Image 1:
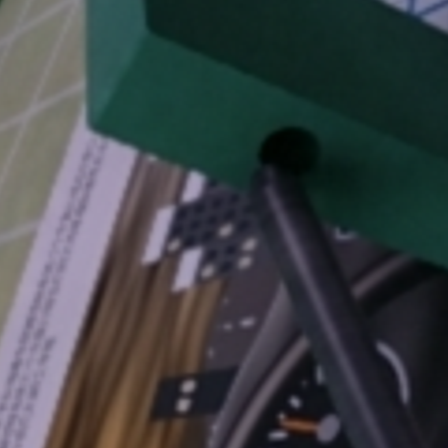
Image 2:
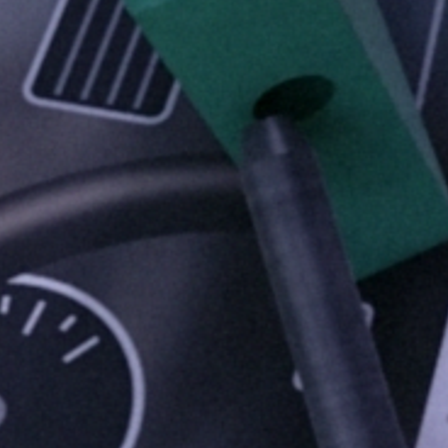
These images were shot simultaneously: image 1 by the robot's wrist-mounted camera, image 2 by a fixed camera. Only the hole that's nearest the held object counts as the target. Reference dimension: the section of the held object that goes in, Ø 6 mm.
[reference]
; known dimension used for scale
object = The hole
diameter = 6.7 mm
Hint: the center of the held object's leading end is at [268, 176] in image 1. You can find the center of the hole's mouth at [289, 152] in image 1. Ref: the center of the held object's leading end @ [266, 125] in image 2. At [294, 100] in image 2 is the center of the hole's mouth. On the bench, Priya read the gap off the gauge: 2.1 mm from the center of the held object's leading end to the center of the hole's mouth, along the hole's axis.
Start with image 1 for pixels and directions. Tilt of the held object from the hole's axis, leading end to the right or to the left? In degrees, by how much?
Left, 8°

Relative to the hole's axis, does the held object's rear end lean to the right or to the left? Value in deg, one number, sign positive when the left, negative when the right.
-8

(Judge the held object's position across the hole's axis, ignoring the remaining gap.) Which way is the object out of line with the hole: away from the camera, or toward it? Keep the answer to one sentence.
It is out of line away from the camera.

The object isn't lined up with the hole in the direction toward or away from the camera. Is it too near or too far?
Too far

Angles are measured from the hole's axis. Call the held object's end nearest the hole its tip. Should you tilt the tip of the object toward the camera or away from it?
away

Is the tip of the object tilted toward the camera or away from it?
toward
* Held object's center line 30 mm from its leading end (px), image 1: [369, 402]
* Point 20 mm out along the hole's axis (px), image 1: [322, 274]
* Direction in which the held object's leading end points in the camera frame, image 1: [-0.37, -0.67, 0.65]
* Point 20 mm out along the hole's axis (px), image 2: [366, 308]
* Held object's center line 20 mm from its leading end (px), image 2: [336, 360]
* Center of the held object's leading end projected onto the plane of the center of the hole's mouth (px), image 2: [259, 104]
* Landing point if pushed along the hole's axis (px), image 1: [265, 164]
